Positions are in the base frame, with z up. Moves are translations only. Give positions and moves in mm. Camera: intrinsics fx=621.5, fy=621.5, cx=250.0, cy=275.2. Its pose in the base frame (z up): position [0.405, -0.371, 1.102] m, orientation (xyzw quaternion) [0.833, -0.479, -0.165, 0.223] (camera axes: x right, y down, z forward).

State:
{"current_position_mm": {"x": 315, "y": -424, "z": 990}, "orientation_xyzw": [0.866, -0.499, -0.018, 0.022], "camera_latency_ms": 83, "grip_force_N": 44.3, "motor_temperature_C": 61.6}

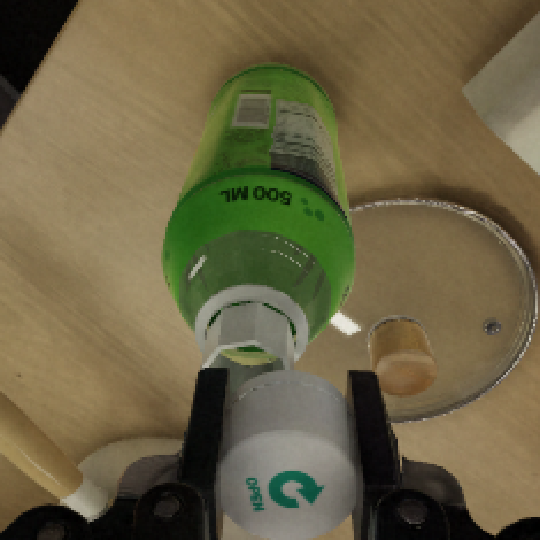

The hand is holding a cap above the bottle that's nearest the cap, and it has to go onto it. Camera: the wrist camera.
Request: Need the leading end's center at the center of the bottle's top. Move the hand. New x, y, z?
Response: {"x": 307, "y": -417, "z": 971}
